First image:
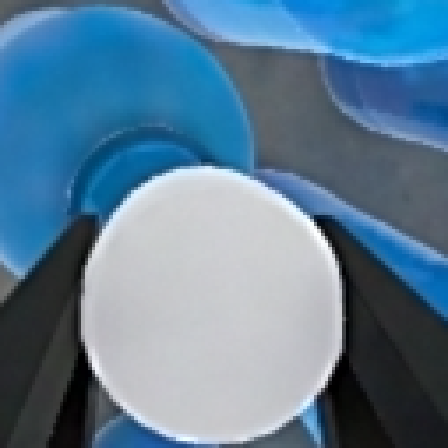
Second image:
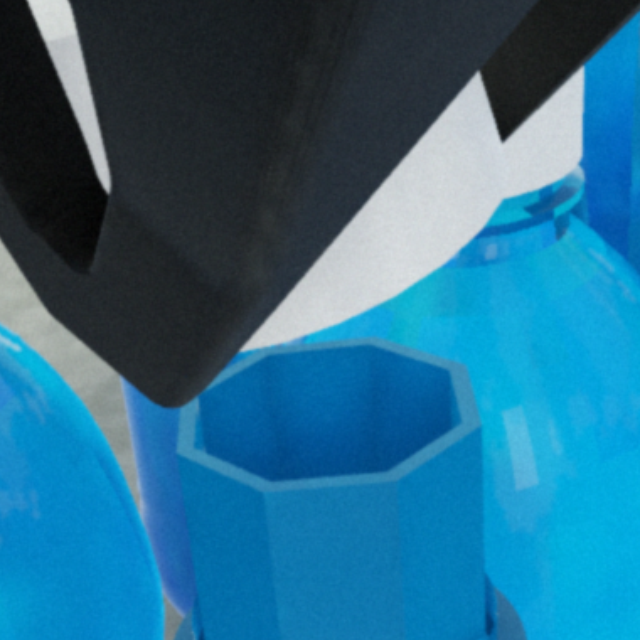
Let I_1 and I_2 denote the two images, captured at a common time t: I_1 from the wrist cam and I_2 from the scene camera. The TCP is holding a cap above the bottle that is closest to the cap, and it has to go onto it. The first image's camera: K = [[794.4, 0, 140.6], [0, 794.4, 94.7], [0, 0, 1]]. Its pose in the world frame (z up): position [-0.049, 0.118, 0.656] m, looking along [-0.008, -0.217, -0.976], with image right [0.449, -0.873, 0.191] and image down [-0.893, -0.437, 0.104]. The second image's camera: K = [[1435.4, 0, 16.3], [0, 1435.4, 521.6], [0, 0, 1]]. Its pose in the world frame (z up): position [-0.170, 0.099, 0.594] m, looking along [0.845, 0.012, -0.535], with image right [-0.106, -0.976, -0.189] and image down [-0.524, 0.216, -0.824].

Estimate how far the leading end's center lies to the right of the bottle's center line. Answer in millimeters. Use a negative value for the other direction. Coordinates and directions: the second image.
-0.4

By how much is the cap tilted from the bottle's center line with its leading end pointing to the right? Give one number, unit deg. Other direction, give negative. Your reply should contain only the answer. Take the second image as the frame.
15.1

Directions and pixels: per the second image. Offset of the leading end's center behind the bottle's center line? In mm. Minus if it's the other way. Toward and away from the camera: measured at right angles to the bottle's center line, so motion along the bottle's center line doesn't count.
-0.1

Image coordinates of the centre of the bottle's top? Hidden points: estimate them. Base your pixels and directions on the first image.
(180, 244)

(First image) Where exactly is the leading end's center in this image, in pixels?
(202, 274)

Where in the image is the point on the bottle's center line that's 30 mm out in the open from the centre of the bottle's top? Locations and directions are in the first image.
(237, 313)

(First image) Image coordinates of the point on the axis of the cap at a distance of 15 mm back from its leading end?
(208, 296)

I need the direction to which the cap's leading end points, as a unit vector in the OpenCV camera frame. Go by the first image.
[0.03, 0.04, 1.00]

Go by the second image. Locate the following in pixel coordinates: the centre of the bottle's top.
(323, 408)

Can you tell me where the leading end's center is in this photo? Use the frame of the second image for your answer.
(303, 236)

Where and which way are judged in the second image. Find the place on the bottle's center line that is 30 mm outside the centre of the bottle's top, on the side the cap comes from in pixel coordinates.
(291, 40)

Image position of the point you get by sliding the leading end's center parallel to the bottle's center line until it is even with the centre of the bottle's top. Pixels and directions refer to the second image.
(318, 409)

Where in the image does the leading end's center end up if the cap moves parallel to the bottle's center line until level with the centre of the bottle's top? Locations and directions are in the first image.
(177, 243)
